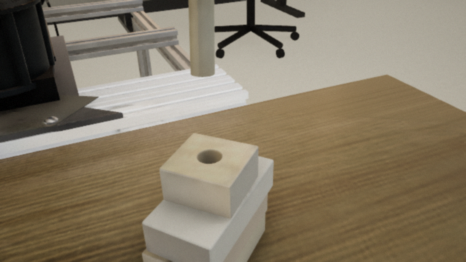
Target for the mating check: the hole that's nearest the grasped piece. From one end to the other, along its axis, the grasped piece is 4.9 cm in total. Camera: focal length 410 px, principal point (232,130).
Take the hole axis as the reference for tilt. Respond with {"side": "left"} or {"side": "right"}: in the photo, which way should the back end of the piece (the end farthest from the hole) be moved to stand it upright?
{"side": "left"}
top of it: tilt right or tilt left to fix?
left
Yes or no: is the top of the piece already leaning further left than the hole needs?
no
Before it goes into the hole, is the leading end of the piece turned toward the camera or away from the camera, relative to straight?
toward
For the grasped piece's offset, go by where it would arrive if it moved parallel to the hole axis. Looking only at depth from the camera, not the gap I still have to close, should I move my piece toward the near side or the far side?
Toward the near side.
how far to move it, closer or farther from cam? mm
closer, 5 mm
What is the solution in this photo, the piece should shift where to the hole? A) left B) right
B
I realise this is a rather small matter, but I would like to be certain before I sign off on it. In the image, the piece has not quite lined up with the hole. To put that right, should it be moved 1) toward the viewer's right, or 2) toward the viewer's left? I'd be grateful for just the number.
1
